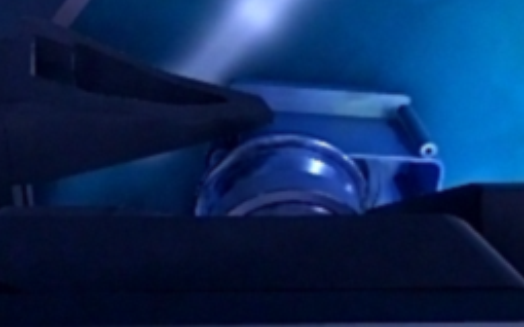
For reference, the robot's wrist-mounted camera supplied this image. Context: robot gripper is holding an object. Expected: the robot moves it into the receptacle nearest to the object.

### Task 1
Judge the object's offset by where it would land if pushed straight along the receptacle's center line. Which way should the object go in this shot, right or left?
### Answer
It should go right.

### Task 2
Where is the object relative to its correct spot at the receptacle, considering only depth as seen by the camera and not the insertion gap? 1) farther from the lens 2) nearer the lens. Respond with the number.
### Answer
2

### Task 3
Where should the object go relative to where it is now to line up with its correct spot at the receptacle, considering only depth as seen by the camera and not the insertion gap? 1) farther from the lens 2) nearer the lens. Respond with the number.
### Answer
1

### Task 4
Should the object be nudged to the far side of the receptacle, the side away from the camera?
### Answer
Yes
